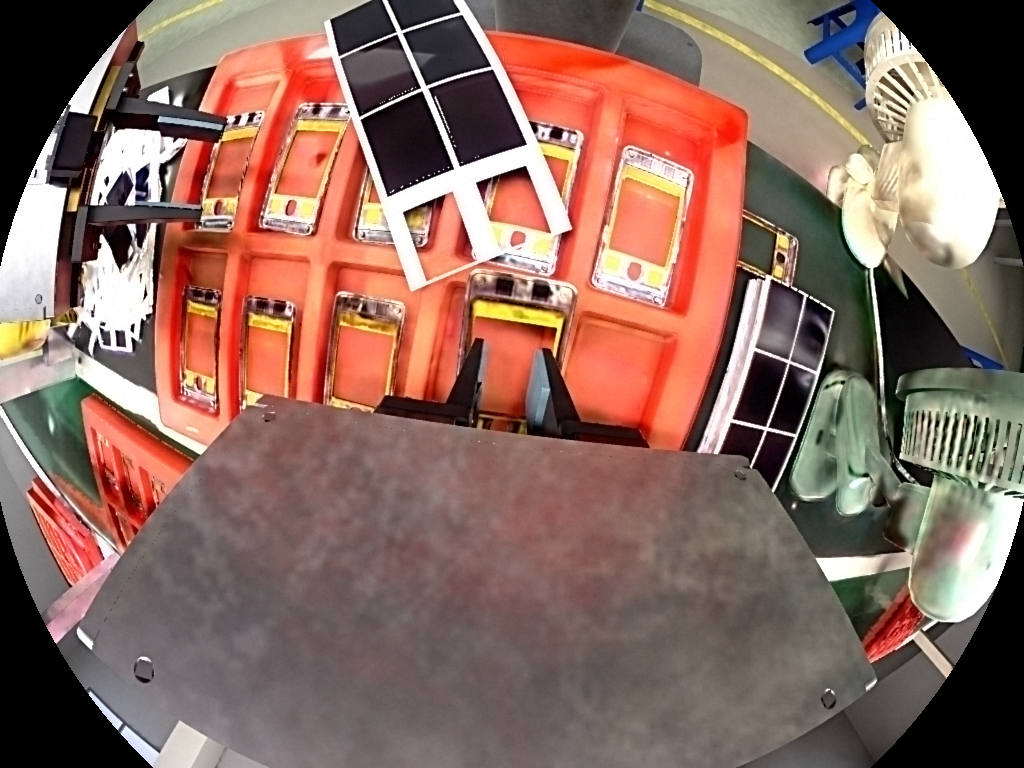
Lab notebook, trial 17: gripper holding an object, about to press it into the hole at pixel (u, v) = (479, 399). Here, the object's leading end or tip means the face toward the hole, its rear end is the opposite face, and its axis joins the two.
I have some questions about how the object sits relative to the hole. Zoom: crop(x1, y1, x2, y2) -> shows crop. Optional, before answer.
crop(330, 90, 780, 540)
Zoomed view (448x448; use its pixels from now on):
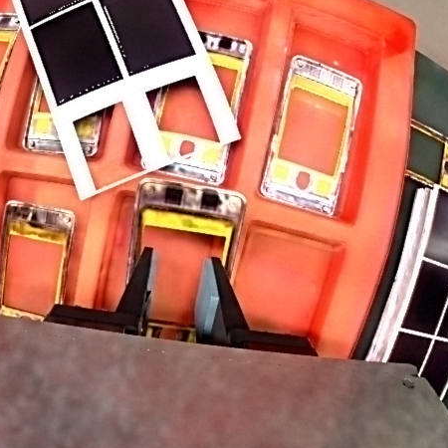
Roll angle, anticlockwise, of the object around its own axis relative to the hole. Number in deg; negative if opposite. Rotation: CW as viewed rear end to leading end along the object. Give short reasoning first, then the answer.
Across its leading end, its midline runs from [127, 274] to [226, 288]
Matched to the hole, that would run from [127, 272] to [225, 291]
So it's rolled about 3° anticlockwise
Final answer: 3
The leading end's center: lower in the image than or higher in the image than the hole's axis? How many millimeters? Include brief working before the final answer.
Leading end at [177, 281], hole at [148, 307]
Gap along the axis ≈ 29.4 mm
Pushed straight in, it lands at [177, 270]
Its miss has a component of 37.1 px toward the top of the picture
Scale that way ≈ 1.7 px/mm
Offset = 37.1 / 1.7 = 21.8 mm
Final answer: 21.8 mm higher
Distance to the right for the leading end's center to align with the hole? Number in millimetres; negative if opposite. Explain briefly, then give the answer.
Leading end at [177, 281], hole at [148, 307]
Gap along the axis ≈ 29.4 mm
Pushed straight in, it lands at [177, 270]
Its miss has a component of 29.7 px to the right
Scale that way ≈ 1.75 px/mm
Offset = 29.7 / 1.75 = 17.0 mm
Final answer: -17.0
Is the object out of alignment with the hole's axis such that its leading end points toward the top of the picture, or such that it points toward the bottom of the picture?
up
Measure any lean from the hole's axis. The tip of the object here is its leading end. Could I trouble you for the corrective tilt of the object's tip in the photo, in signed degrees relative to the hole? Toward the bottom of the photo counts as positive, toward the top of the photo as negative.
+11°
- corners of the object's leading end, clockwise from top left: [139, 176], [247, 193], [207, 366], [119, 355]
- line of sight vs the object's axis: 23 deg
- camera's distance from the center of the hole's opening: 20.9 cm
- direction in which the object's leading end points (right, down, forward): [-0.01, -0.42, 0.91]
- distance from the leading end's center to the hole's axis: 27.6 mm
